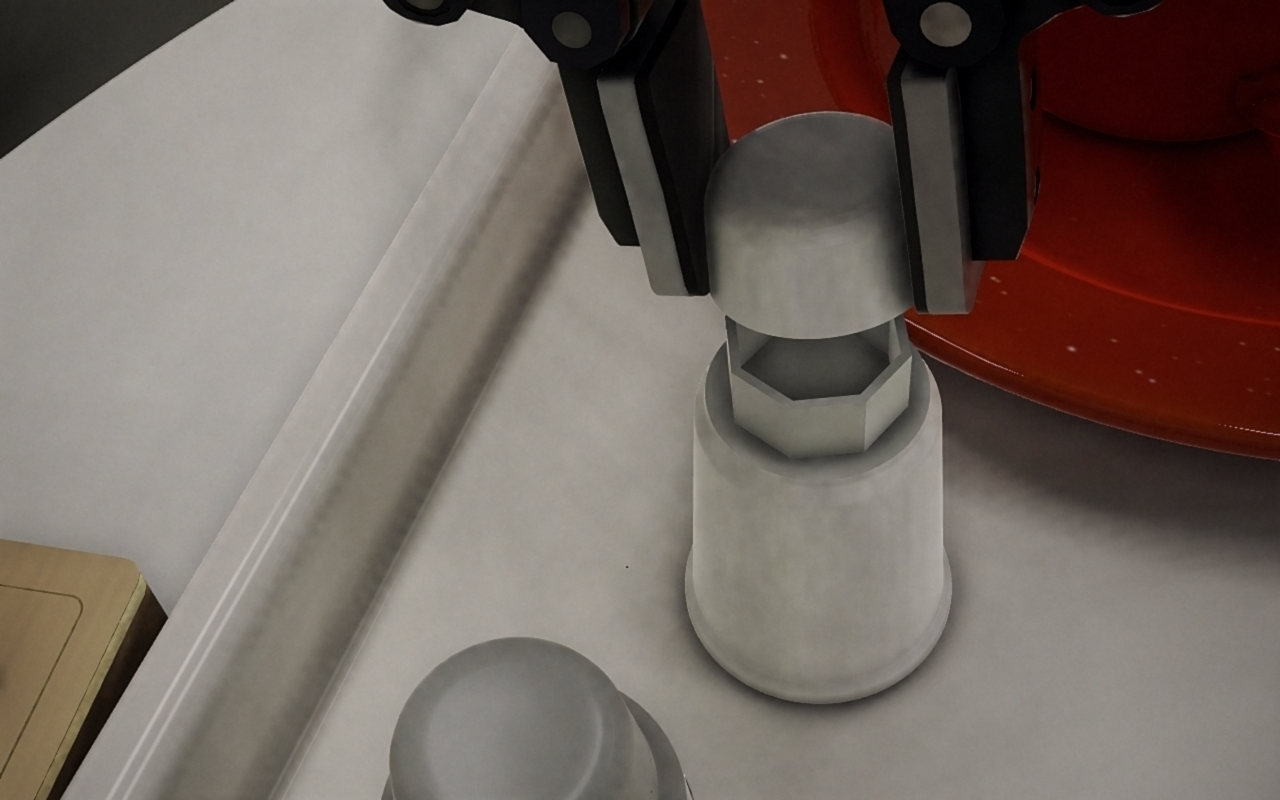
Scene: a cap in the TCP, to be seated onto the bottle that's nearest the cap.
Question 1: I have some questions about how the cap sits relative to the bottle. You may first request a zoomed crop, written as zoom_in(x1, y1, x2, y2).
zoom_in(640, 140, 1010, 510)
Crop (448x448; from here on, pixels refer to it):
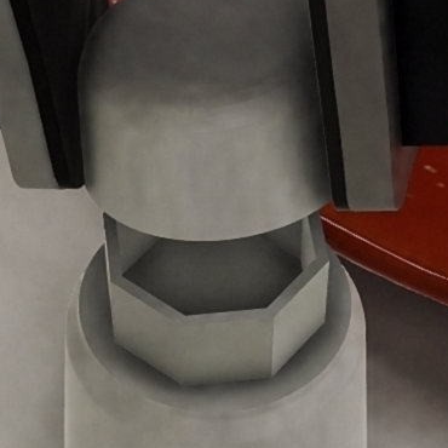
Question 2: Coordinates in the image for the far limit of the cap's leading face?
(226, 60)
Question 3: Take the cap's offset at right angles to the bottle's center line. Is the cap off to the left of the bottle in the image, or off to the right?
It's off to the right.
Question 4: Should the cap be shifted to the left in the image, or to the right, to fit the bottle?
It should be shifted to the left.
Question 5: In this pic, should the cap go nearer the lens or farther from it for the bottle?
Nearer
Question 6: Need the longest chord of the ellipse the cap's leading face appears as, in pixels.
291
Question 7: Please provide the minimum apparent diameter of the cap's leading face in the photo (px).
177
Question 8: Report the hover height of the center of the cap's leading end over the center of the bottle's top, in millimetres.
9.8
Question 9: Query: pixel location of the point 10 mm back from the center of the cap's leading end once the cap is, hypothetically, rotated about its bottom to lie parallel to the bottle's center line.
(223, 82)
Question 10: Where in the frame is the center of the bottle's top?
(213, 236)
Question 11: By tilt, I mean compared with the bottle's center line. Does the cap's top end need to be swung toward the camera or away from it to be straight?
The top end needs to be swung toward the camera.
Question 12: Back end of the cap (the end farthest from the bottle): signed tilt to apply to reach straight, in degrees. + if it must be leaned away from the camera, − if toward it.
-9.5°
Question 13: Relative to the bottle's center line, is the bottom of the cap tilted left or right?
right
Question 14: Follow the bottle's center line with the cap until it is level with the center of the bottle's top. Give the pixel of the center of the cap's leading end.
(223, 203)
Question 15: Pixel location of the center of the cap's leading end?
(223, 145)
